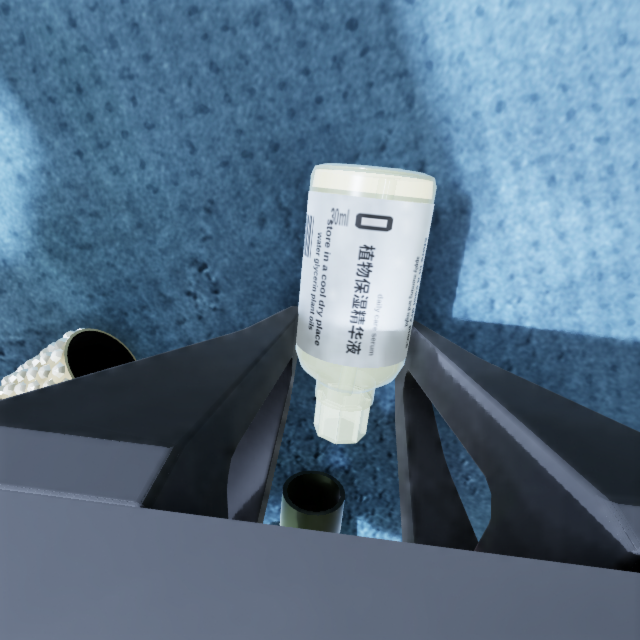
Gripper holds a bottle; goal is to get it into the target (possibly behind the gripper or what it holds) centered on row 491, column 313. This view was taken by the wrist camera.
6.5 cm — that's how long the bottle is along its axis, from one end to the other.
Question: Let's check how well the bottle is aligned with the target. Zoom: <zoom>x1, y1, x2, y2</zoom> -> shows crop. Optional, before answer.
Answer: <zoom>130, 290, 470, 630</zoom>
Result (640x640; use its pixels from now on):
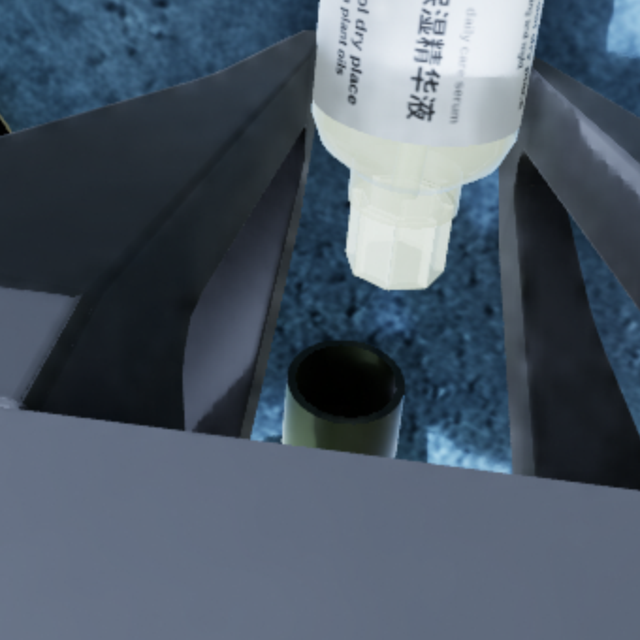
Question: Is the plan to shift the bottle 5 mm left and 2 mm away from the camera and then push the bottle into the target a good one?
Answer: Yes. It's already straight, so go ahead.
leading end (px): [394, 261]
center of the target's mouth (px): [346, 379]
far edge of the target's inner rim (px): [351, 345]
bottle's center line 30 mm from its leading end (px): [421, 60]
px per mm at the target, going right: 6.5
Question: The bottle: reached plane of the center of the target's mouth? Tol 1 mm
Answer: no
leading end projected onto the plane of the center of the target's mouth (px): [377, 392]
